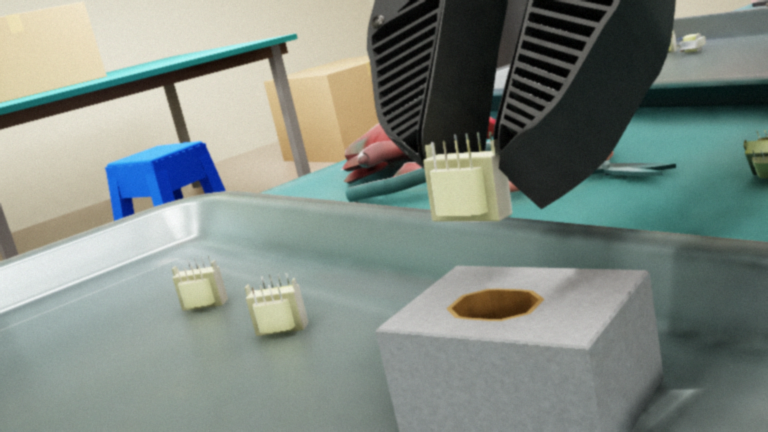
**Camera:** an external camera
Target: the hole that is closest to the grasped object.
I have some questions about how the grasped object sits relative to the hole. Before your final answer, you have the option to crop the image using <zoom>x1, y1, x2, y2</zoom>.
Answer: <zoom>320, 110, 590, 380</zoom>
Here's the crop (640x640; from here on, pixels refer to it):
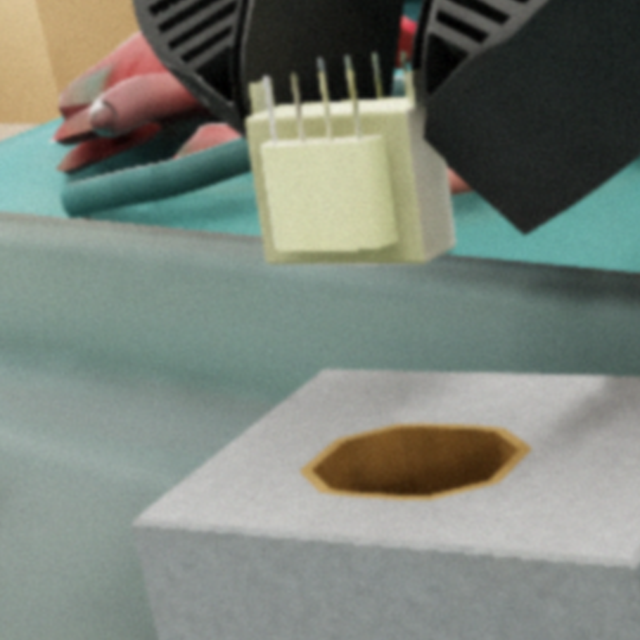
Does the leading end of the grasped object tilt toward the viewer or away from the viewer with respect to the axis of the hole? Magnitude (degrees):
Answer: toward, 4.5°
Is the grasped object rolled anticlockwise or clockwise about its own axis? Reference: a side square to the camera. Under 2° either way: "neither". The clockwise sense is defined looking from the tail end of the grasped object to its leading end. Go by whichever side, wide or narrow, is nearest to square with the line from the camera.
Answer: clockwise
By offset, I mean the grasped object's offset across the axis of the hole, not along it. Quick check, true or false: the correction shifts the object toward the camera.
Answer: False
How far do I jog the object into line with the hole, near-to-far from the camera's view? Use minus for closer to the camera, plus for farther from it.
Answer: +1 mm
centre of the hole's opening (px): [413, 459]
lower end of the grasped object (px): [360, 257]
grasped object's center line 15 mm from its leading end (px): [339, 102]
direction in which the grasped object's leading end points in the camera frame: [0.15, 0.97, 0.19]
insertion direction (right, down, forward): [0.21, 0.94, 0.26]
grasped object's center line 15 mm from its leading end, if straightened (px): [330, 105]
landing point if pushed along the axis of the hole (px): [401, 466]
